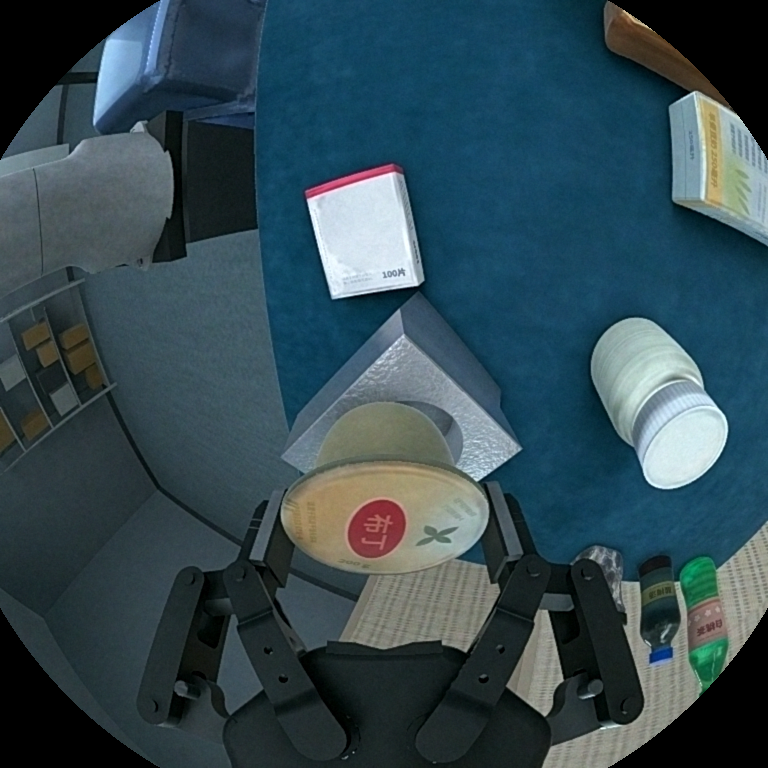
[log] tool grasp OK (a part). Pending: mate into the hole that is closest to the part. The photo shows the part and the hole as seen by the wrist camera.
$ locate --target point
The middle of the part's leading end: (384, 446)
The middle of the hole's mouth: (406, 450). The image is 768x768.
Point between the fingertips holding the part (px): (385, 496)
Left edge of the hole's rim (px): (348, 452)
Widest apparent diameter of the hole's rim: 116 px
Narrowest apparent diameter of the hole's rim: 88 px
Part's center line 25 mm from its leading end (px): (384, 484)
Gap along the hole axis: 11.5 mm
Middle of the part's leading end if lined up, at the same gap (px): (407, 464)
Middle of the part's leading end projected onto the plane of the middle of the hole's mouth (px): (384, 431)

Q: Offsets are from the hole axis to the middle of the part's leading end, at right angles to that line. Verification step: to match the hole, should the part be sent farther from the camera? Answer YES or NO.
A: YES

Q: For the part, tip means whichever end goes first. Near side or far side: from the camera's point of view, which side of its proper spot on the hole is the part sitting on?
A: Near side

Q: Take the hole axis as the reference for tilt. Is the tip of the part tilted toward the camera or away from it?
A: toward

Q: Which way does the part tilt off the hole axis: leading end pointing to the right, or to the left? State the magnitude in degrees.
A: 1° left

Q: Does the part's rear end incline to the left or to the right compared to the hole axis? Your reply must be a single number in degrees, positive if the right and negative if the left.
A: +1

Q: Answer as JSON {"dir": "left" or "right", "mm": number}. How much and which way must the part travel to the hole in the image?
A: {"dir": "right", "mm": 11.1}

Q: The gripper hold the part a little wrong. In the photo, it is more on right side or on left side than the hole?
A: Left side
